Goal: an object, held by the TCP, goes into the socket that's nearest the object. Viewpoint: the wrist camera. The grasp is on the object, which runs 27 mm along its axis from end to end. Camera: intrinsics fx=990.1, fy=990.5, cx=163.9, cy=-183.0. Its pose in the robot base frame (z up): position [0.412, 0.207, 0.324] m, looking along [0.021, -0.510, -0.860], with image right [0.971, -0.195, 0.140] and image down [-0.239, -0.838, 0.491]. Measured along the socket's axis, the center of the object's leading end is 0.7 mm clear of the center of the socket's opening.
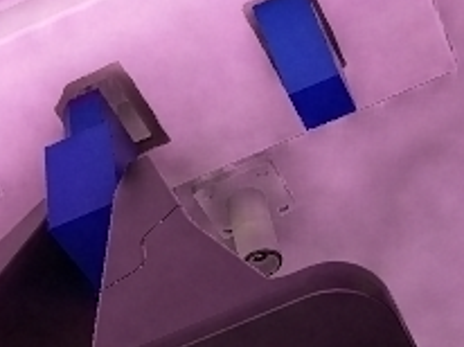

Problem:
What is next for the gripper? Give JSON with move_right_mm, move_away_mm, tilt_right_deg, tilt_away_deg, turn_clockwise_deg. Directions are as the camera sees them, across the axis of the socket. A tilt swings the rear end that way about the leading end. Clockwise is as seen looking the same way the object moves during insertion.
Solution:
{"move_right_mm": 2.2, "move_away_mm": -0.5, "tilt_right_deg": 0, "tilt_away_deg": 0, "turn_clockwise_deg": 0}
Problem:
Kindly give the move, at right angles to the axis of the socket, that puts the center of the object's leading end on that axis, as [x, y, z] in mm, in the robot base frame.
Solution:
[2.2, 0.2, 0.0]
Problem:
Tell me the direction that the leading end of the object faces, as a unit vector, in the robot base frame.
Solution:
[0.00, 0.00, -1.00]
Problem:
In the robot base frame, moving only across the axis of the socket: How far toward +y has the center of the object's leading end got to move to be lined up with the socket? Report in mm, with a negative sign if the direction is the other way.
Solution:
0.2
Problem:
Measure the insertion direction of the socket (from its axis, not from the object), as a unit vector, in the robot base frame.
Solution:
[0.00, 0.00, -1.00]
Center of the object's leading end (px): (97, 125)
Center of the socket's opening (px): (108, 118)
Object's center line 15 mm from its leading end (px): (105, 192)
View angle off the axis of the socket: 47°
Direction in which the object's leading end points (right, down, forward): [-0.14, -0.49, 0.86]
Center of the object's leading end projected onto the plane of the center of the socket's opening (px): (97, 122)
